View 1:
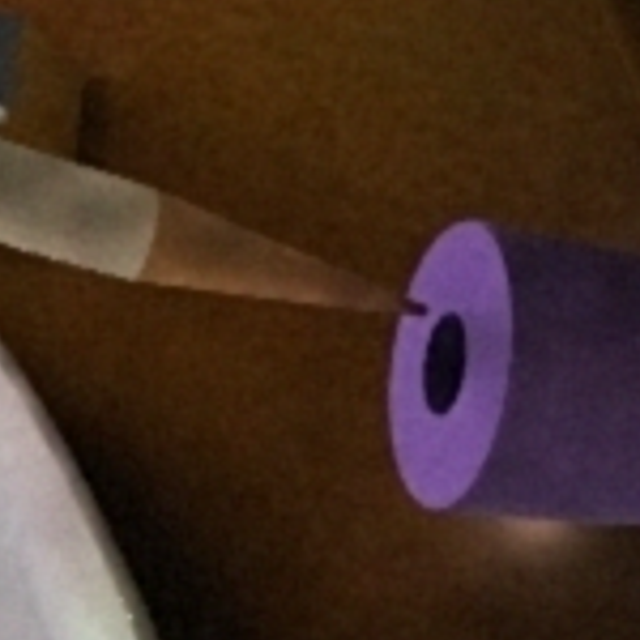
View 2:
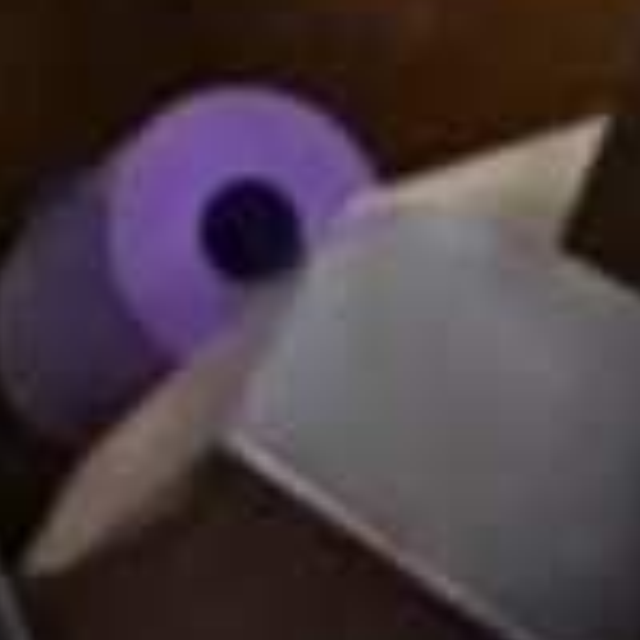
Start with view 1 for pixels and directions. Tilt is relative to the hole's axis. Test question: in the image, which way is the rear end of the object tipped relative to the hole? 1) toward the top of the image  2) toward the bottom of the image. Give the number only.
1
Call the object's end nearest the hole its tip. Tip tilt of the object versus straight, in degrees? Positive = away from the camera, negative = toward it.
+7°
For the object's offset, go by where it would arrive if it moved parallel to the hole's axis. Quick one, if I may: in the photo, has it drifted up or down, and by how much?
Up, 3.4 mm
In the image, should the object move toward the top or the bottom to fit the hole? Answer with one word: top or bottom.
bottom
